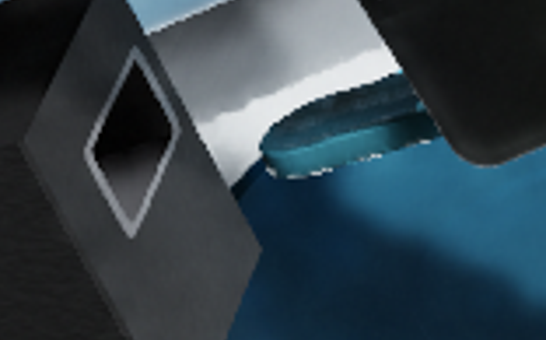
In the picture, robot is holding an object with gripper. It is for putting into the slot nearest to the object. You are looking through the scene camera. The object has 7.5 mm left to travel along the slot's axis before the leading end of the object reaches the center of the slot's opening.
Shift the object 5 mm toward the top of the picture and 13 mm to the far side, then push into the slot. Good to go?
Not yet. That move goes the wrong way. Twist the object 4° counterclockwise, as seen from its back end. Move the object 5 mm toward the top of the picture and 13 mm to the near side. Then slide it straight in.
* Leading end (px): (265, 150)
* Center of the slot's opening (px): (133, 141)
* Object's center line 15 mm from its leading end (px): (400, 110)
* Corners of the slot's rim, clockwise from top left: (135, 56), (175, 130), (131, 227), (90, 151)
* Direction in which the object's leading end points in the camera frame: [-0.87, 0.27, 0.40]
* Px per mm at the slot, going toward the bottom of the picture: 10.3
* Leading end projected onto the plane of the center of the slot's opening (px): (199, 172)
